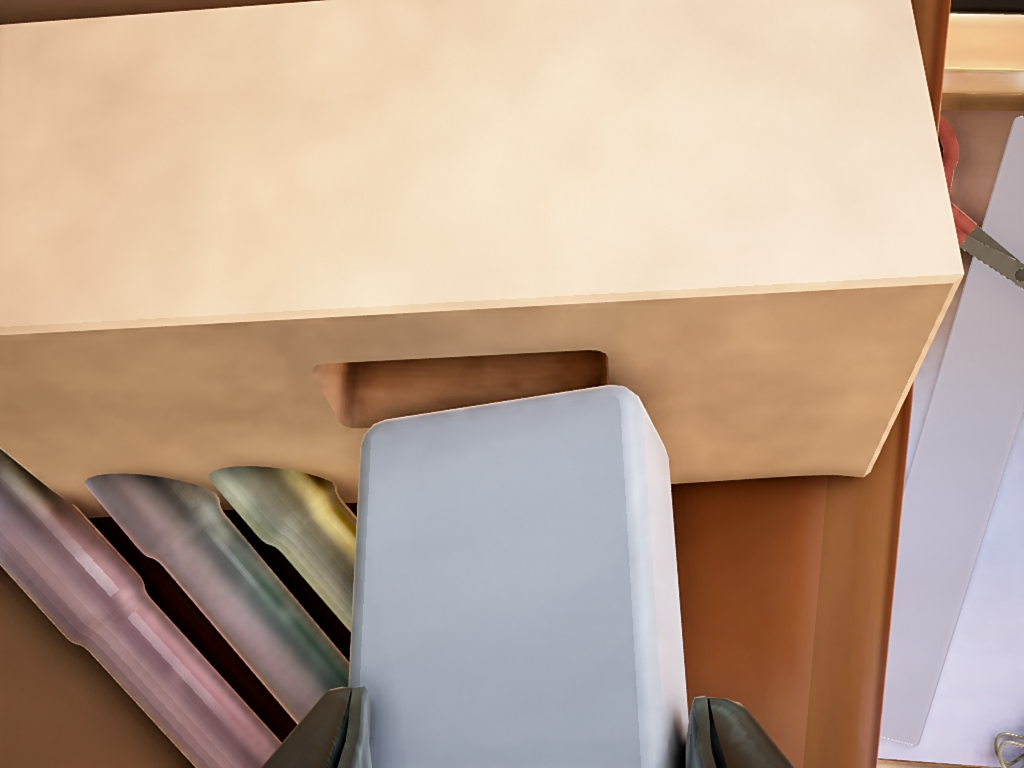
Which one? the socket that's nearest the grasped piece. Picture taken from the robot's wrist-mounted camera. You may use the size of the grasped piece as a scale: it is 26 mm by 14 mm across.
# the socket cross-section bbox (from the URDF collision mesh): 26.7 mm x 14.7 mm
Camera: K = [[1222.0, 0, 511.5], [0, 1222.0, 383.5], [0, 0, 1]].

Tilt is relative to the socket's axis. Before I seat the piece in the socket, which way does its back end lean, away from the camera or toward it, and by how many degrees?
Toward the camera, by 2 degrees.
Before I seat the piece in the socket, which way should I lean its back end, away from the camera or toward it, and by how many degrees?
Away from the camera, by 2 degrees.
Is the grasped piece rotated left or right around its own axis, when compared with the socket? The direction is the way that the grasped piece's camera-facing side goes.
left
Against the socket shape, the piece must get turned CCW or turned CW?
CW
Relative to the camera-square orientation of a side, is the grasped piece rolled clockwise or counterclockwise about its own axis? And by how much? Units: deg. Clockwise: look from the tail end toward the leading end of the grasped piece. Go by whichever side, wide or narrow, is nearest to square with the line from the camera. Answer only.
counterclockwise, 17°
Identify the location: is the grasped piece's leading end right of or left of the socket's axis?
right
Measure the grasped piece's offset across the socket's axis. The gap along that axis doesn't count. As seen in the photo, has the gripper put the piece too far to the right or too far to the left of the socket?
It has put it too far to the right.
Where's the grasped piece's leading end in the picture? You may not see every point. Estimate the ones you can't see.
(516, 428)
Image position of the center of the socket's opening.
(466, 391)
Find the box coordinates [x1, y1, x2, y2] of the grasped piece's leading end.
[358, 374, 667, 474]
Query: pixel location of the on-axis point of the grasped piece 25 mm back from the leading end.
(520, 701)
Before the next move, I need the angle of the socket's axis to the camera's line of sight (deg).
65°
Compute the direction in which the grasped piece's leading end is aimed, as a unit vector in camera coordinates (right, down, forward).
[-0.01, -0.89, 0.46]
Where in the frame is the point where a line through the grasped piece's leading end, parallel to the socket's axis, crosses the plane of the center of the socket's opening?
(515, 392)
